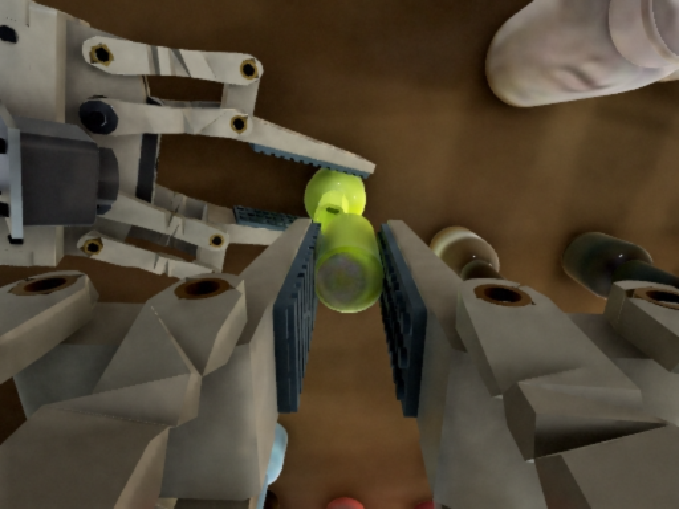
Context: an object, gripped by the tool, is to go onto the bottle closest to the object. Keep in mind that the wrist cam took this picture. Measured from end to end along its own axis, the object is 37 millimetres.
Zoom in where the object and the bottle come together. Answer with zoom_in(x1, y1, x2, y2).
zoom_in(280, 170, 420, 310)
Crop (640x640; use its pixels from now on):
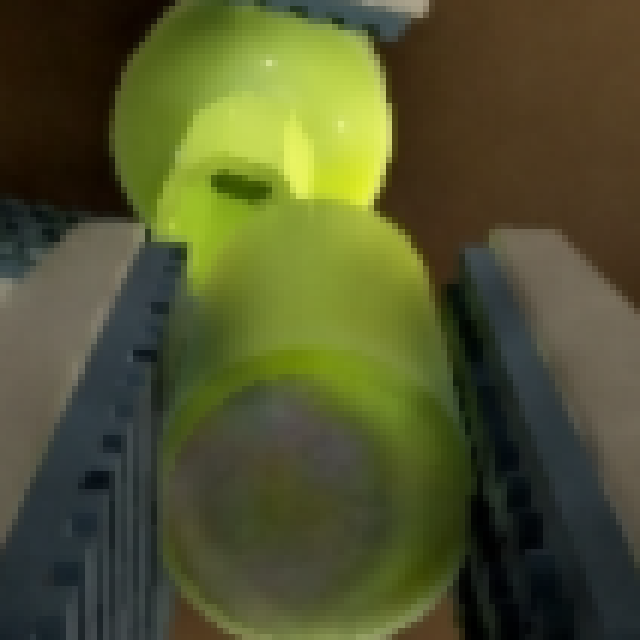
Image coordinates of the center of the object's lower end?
[317, 306]
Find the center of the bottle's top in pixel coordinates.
[229, 231]
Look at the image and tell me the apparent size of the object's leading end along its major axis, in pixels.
228
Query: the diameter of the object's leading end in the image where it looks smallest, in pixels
217
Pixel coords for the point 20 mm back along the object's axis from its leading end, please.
[314, 400]
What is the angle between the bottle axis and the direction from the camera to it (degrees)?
13
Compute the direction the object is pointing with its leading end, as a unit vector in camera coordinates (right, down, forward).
[0.03, -0.34, 0.94]
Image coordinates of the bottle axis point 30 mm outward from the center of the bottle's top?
[207, 341]
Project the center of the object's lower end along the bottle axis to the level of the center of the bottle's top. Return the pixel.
[316, 263]
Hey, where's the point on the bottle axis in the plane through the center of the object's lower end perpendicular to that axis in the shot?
[221, 271]
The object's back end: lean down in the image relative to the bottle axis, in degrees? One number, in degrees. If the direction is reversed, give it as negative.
+1
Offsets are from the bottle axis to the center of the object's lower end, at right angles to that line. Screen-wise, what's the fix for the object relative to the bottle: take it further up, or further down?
Take it further up on the screen.
